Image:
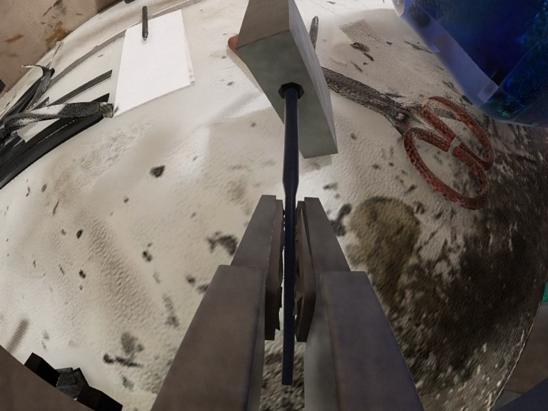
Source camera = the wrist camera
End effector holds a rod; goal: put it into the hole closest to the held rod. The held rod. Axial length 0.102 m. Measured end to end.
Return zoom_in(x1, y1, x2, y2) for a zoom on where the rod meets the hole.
zoom_in(240, 60, 350, 170)
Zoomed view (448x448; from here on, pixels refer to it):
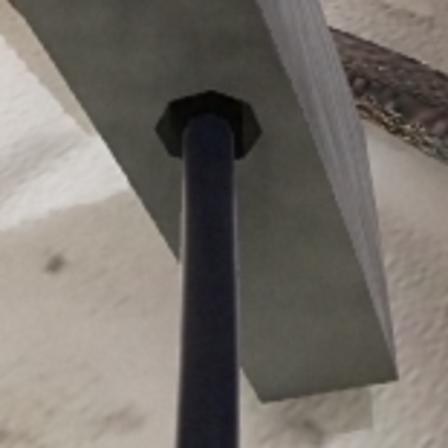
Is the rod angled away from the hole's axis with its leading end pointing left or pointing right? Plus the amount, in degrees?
0 degrees
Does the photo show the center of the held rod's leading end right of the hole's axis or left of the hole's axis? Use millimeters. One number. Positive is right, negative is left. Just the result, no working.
0
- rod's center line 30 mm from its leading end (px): (209, 339)
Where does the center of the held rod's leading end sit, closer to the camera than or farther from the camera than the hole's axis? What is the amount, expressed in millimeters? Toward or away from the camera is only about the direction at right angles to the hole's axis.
closer, 2 mm
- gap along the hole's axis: 2 mm
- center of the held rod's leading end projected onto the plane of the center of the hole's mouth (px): (208, 118)
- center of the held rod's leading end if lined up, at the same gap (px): (208, 145)
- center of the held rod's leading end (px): (208, 133)
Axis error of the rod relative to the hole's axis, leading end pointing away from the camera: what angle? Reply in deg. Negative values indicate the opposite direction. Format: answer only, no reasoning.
7
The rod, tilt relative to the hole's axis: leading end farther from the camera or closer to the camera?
farther
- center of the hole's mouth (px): (208, 130)
